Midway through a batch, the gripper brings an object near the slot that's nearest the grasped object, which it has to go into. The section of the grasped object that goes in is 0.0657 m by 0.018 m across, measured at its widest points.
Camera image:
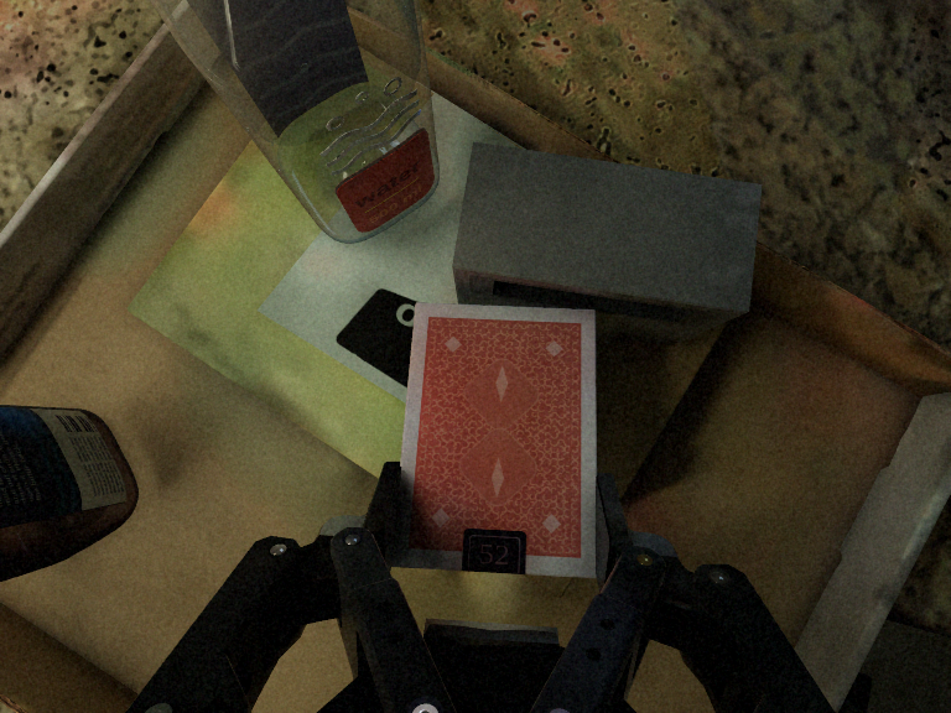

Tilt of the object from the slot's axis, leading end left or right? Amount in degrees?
left, 7°
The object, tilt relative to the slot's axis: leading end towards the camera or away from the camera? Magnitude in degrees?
away, 10°
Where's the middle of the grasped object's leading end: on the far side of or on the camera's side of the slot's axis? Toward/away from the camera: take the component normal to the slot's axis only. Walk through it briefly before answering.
Leading end at (504,314), slot at (588,302)
Gap along the axis ≈ 5.9 mm
Pushed straight in, it lands at (506,298)
Its miss has a component of 7.6 px away from the camera
Scale that way ≈ 0.64 px/mm
Offset = 7.6 / 0.64 = 11.9 mm
=> far side
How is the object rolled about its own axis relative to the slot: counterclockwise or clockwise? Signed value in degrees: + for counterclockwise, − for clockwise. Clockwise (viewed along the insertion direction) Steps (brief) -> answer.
Across its leading end, its midline runs from (417,310) to (591,318)
Matched to the slot, that would run from (417,309) to (591,318)
So it's rolled about 2° counterclockwise
=> 2
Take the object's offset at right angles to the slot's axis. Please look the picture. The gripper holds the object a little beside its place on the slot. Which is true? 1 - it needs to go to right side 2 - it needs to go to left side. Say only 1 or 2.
1
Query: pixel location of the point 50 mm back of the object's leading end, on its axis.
(499,446)
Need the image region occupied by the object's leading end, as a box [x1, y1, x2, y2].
[415, 300, 596, 326]
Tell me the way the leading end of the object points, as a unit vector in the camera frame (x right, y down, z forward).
[0.05, -0.95, 0.31]
